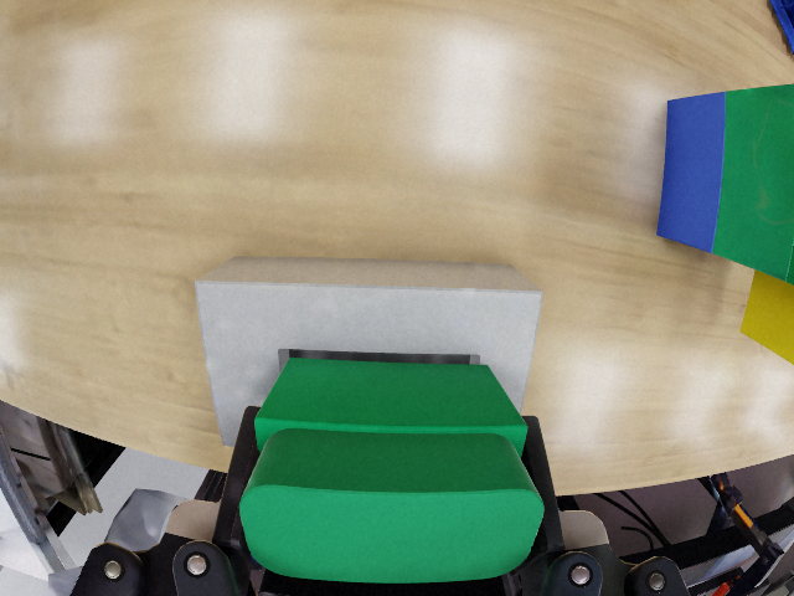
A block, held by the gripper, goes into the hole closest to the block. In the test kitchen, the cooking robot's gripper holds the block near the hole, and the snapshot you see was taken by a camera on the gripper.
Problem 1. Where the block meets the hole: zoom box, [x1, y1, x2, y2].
[240, 246, 590, 596]
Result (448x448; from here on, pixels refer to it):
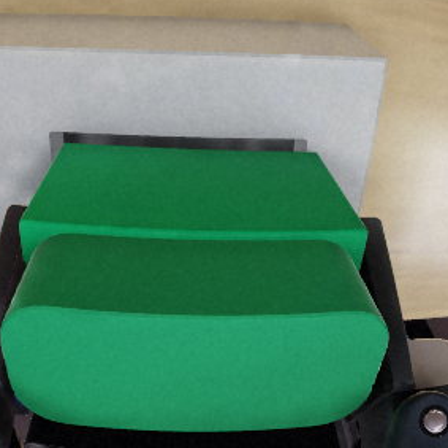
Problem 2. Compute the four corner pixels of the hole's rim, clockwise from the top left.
(48, 131), (308, 139), (292, 245), (60, 238)
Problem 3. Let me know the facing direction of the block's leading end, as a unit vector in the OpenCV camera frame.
[-0.04, -0.23, 0.97]
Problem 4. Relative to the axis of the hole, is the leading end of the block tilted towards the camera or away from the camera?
away
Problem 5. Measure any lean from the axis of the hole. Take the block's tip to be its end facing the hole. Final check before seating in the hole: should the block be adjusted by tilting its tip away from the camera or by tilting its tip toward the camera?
It should be adjusted by tilting its tip 5° toward the camera.
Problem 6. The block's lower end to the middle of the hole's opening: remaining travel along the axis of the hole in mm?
6.5 mm
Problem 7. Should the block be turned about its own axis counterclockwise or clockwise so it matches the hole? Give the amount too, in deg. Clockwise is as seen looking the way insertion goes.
1° counterclockwise
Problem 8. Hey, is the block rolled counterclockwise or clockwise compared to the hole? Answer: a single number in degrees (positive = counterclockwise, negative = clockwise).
-1
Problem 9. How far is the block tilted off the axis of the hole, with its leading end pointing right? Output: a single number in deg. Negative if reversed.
-1
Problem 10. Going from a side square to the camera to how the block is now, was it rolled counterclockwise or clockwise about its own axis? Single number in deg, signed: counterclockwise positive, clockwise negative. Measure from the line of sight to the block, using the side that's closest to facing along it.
-4
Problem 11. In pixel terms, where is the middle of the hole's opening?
(176, 194)
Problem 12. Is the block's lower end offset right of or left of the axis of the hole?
right
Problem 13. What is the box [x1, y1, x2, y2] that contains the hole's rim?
[48, 131, 308, 245]
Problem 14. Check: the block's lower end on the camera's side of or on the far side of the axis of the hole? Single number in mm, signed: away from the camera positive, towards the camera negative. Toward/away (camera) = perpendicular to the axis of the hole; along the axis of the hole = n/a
-1.0
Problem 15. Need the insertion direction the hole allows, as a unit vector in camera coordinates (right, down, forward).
[-0.02, -0.31, 0.95]
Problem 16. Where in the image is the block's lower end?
(188, 205)
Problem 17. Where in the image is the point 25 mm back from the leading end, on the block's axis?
(190, 262)
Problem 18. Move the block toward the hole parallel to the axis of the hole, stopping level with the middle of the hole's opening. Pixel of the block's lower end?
(188, 191)
